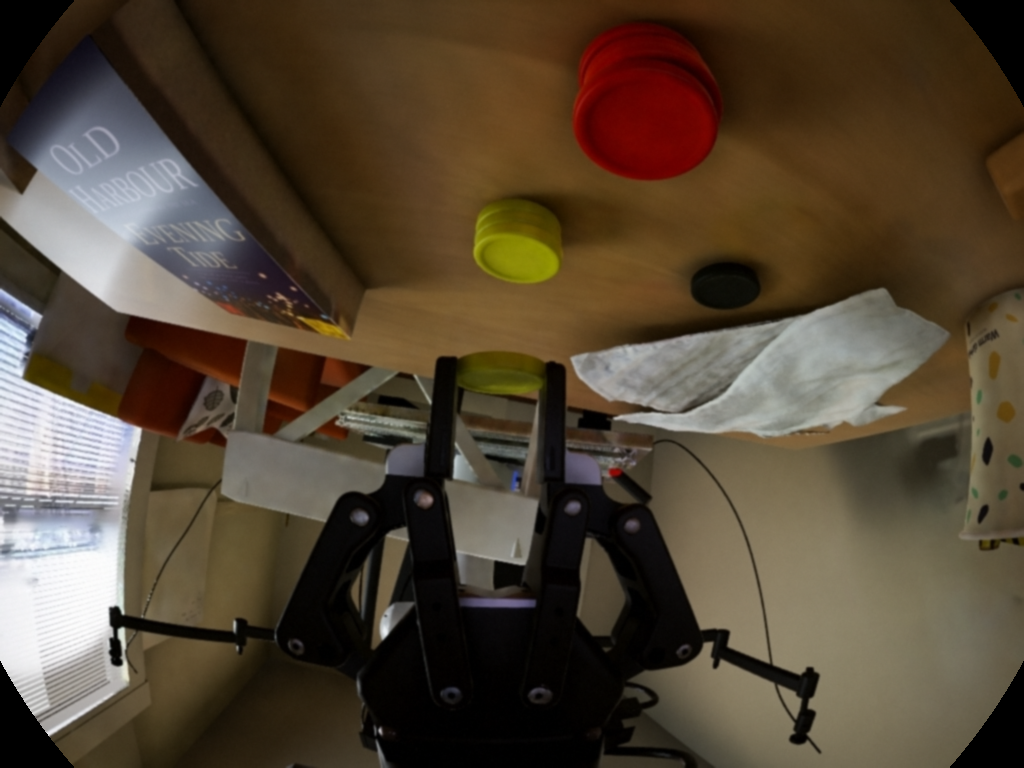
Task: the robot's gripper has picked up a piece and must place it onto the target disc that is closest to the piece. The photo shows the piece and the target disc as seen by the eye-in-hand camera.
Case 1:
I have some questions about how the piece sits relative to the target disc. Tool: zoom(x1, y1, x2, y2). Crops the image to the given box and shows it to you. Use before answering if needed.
zoom(410, 180, 630, 400)
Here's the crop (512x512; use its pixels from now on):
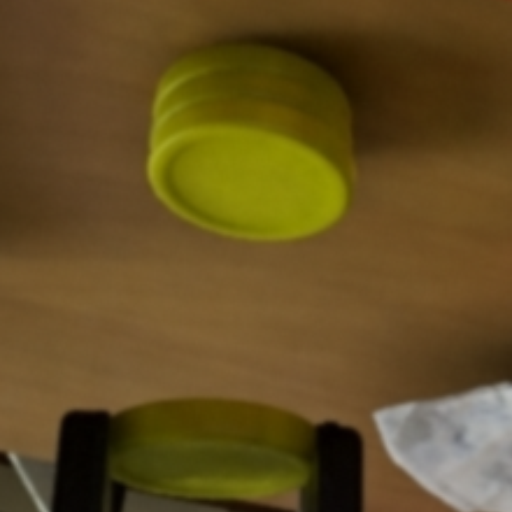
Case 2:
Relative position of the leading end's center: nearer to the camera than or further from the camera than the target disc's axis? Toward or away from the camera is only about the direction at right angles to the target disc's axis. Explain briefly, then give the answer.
Leading end at (211, 434), target disc at (249, 189)
Gap along the axis ≈ 38.3 mm
Pushed straight on, it lands at (248, 209)
Its miss has a component of 19.8 px further from the camera
Scale that way ≈ 3.44 px/mm
Offset = 19.8 / 3.44 = 5.8 mm
Answer: further
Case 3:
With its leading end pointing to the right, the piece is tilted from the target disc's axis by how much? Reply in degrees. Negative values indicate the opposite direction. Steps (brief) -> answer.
Leading end at (211, 434)
10 mm back along its center line: (209, 502)
If it were straight, that would be at (200, 501)
The difference has a component of 8.5 px to the right
At about 7.14 px/mm, that's 8.5 / 7.14 = 1.2 mm
Its rear end leans asin(1.2 / 10) = 7° that way, so its leading end points to the left
Answer: -7
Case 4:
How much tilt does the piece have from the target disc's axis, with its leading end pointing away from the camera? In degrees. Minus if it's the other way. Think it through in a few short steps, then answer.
Leading end at (211, 434)
10 mm back along its center line: (209, 502)
If it were straight, that would be at (200, 501)
The difference has a component of 0.1 px further from the camera
At about 1.76 px/mm, that's 0.1 / 1.76 = 0.1 mm
Its rear end leans asin(0.1 / 10) = 1° that way, so its leading end points nearer to the camera
Answer: -1
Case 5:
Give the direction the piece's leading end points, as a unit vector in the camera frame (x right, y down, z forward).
[0.03, -0.96, 0.27]
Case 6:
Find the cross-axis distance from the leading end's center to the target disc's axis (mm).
5.8
